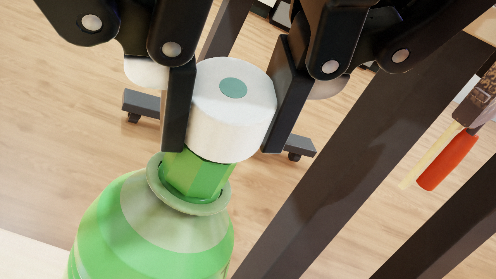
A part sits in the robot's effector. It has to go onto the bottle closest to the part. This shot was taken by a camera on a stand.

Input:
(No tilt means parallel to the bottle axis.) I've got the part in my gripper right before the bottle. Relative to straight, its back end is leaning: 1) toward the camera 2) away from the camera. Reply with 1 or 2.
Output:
1
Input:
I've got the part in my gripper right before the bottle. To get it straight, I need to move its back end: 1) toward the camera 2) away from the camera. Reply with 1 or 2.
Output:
2
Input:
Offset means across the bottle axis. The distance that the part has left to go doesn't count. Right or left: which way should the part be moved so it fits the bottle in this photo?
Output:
left
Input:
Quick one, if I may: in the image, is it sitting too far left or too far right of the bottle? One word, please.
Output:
right
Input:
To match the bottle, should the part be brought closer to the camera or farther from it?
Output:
Closer
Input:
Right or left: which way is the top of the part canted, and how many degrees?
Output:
Left, 7 degrees
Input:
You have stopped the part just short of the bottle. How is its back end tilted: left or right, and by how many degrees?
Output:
Left, 7°
